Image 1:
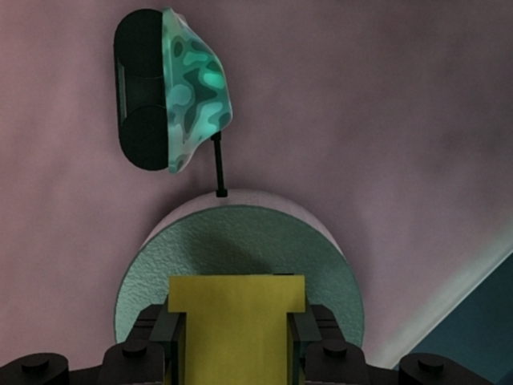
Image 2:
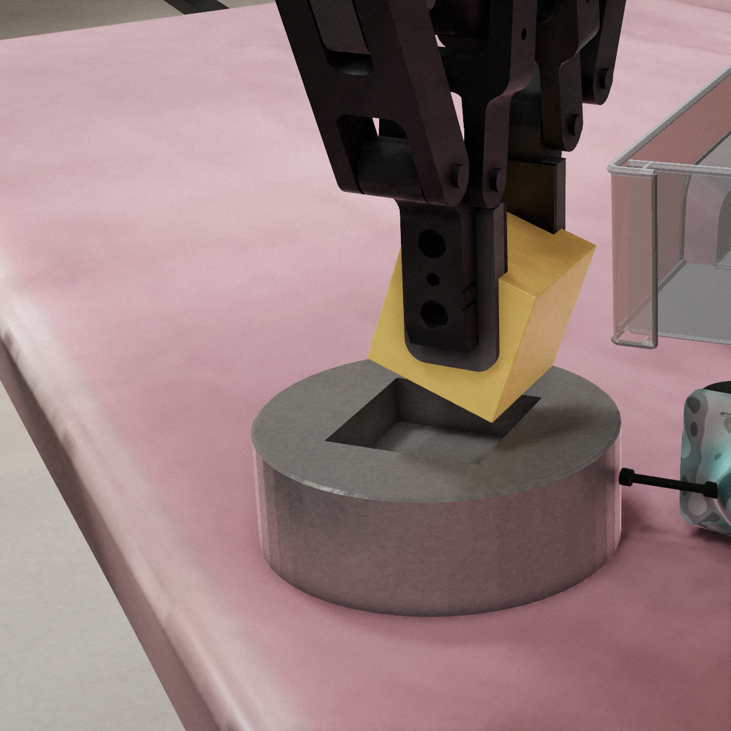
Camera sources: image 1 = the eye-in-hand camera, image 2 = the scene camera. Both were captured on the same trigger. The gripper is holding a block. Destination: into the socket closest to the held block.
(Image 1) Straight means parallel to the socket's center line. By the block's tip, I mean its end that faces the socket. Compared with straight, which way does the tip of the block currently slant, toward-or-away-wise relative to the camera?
Away from the camera

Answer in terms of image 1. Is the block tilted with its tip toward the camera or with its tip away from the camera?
It's tilted 20° with its tip away from the camera.

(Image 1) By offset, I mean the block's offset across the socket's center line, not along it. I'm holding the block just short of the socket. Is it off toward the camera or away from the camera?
It's off toward the camera.

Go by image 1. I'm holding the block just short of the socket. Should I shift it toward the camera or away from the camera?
I should shift it away from the camera.

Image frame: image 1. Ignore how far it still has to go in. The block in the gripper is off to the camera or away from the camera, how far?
To the camera, 7 mm.

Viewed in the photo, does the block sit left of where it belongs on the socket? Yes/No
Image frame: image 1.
Yes

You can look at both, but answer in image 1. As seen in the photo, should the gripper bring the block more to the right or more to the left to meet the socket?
It should bring it more to the right.

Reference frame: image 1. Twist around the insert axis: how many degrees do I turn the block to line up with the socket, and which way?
2°, counterclockwise

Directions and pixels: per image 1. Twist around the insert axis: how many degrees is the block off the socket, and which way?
2°, clockwise

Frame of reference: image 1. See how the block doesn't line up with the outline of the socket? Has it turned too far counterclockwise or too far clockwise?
clockwise
